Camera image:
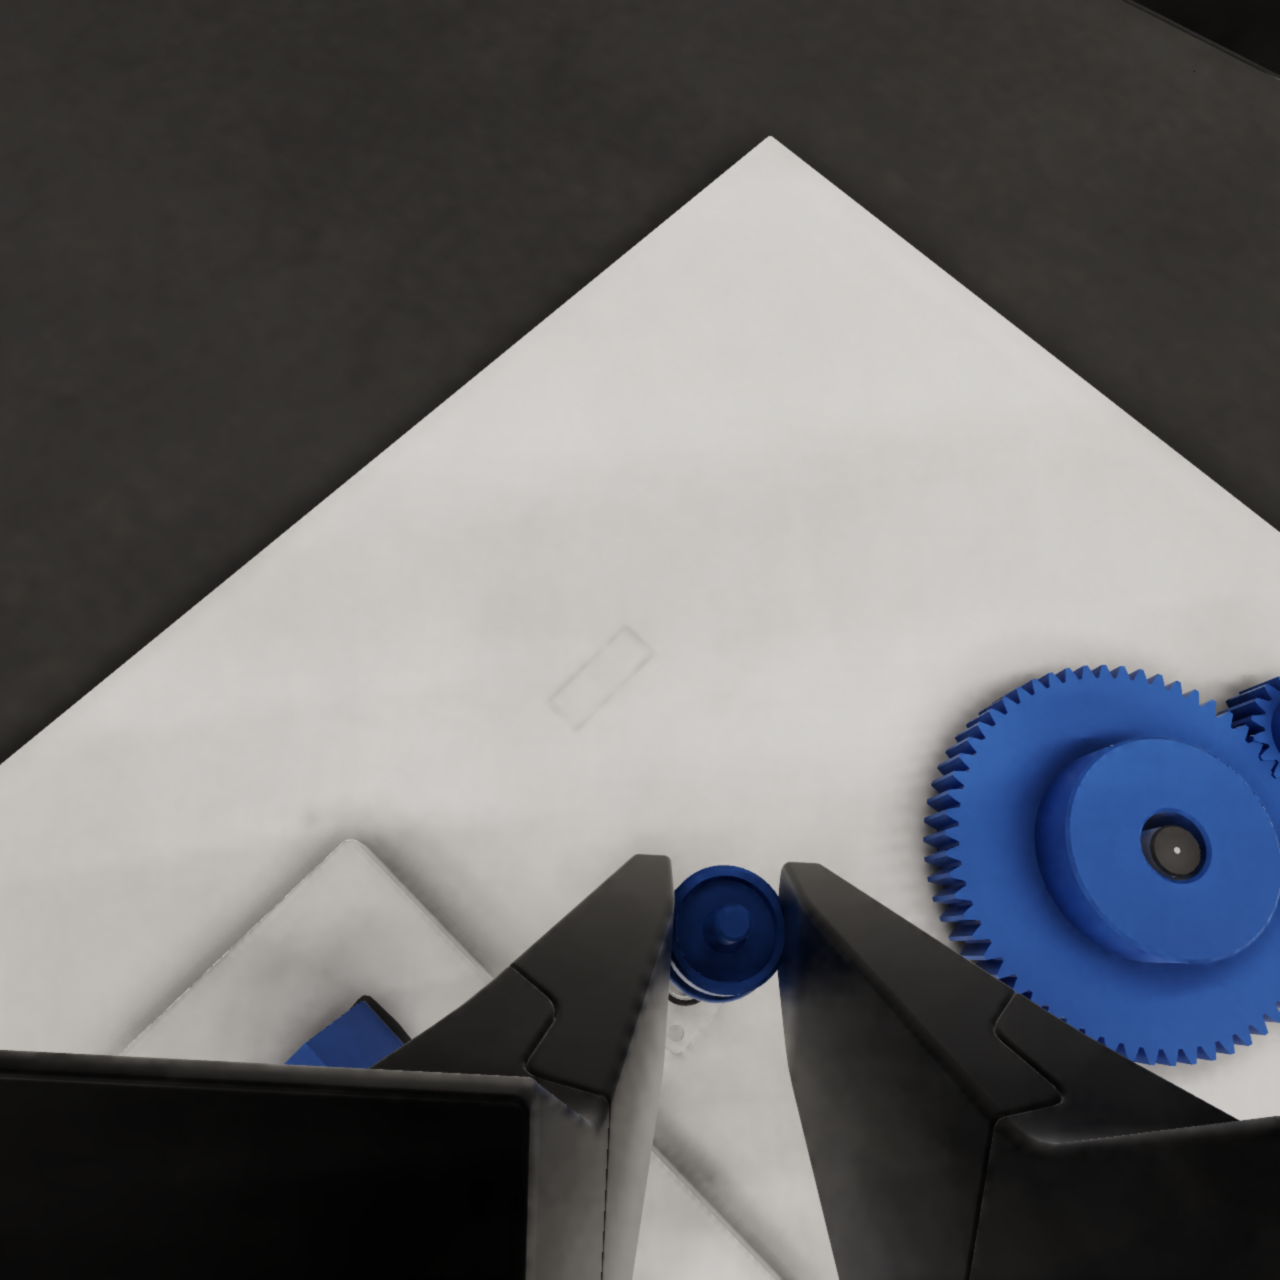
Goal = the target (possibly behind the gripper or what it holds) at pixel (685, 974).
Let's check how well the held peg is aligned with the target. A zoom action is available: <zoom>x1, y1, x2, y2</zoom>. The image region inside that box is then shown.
<zoom>590, 860, 770, 1040</zoom>
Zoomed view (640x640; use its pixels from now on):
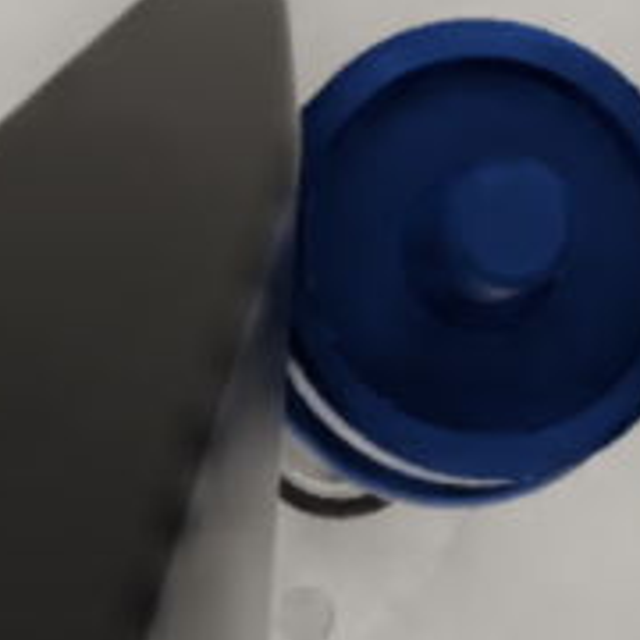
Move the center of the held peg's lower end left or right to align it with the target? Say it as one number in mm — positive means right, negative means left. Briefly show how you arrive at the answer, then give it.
Leading end at (441, 281), target at (339, 406)
Gap along the axis ≈ 24.9 mm
Pushed straight on, it lands at (352, 293)
Its miss has a component of 15.3 px right
Scale that way ≈ 24.73 px/mm
Offset = 15.3 / 24.73 = 0.6 mm
=> -0.6
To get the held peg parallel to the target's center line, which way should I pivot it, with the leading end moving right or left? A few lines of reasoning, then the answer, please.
Leading end at (441, 281)
20 mm back along its center line: (504, 226)
If it were straight, that would be at (544, 266)
The difference has a component of 37.8 px left
At about 35.33 px/mm, that's 37.8 / 35.33 = 1.1 mm
Its rear end leans asin(1.1 / 20) = 3° that way, so its leading end points right
=> Left
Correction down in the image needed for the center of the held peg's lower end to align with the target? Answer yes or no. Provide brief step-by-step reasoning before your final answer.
Leading end at (441, 281), target at (339, 406)
Gap along the axis ≈ 24.9 mm
Pushed straight on, it lands at (352, 293)
Its miss has a component of 112.7 px up in the image
Scale that way ≈ 26.2 px/mm
Offset = 112.7 / 26.2 = 4.3 mm
=> Yes
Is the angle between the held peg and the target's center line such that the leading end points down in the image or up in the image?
Down
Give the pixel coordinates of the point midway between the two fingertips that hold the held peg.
(431, 159)
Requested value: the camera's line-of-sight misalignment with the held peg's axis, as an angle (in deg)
7°
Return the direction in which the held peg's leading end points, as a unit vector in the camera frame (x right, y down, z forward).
[-0.02, 0.37, 0.93]
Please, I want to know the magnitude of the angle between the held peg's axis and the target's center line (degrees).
4°
